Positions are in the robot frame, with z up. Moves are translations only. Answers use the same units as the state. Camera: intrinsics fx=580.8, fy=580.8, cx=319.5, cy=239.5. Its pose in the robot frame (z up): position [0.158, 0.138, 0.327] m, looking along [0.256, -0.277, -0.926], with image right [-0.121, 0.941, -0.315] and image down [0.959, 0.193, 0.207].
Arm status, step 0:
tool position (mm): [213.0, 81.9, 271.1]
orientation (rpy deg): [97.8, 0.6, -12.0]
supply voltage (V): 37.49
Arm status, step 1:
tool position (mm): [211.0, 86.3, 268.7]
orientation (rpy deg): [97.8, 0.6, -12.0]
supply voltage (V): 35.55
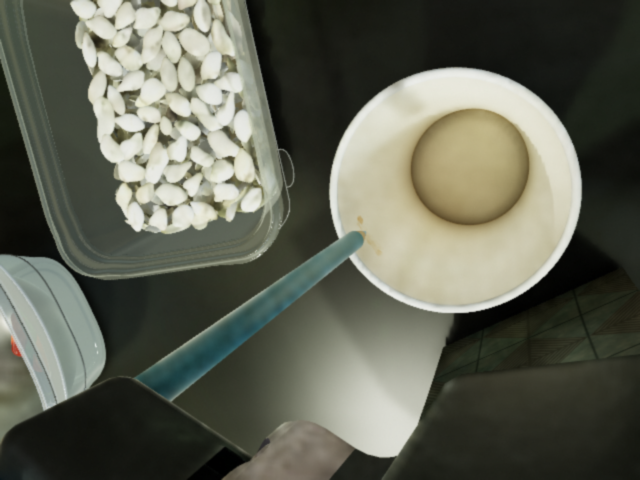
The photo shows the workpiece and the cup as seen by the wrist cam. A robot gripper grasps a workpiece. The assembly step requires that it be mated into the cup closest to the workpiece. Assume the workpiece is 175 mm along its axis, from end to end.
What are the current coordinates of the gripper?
[211.0, 86.3, 268.7]
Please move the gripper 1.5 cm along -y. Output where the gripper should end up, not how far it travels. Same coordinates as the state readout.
[211.0, 71.3, 268.7]
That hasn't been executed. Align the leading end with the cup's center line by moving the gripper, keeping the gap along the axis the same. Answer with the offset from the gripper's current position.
[-18.8, 27.6, 0.0]
